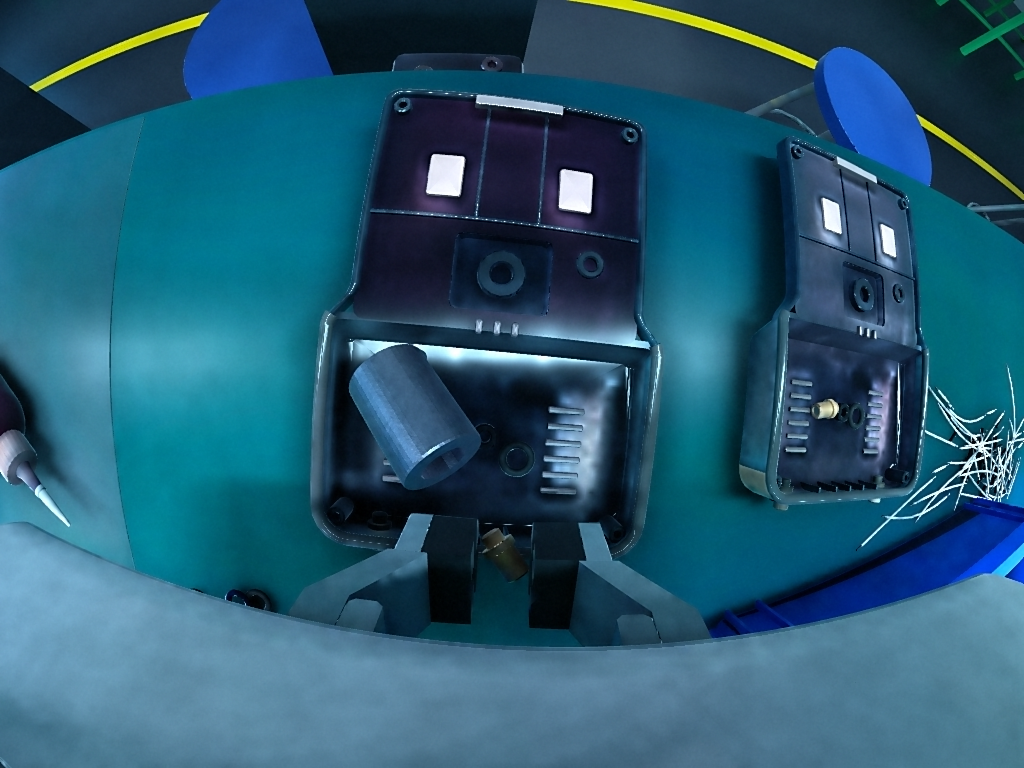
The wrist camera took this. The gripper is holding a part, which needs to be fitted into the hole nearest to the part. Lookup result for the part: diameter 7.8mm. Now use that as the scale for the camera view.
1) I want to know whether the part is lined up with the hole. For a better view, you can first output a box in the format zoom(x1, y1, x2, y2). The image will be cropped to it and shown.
zoom(330, 330, 570, 570)
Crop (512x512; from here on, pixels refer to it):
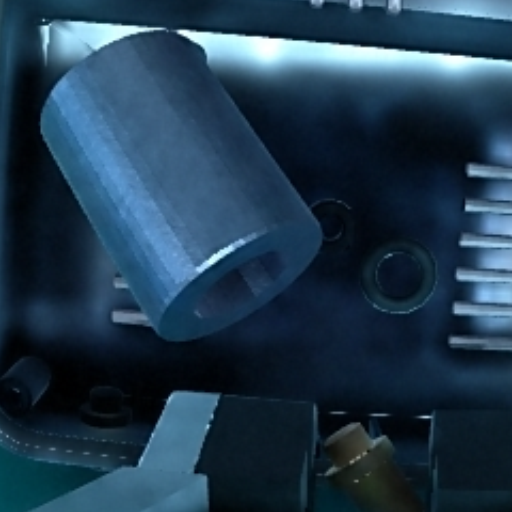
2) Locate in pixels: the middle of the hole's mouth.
[242, 285]
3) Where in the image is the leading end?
[338, 432]
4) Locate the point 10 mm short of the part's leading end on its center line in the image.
[392, 509]
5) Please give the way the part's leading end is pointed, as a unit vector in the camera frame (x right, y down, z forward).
[-0.55, -0.82, 0.15]
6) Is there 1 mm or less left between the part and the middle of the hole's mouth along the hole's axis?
no
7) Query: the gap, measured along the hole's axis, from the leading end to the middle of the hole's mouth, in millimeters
19.8
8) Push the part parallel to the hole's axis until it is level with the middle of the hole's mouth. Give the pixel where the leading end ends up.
[236, 282]
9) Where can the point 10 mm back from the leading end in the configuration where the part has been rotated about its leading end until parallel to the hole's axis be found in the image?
[394, 510]
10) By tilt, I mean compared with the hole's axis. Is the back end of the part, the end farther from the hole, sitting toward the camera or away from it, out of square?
Away from it
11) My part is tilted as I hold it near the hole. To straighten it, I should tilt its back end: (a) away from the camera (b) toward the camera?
b
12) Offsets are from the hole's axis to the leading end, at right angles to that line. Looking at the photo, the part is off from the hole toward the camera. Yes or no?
Yes
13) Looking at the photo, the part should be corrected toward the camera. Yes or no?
No
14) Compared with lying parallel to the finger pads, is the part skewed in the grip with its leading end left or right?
left
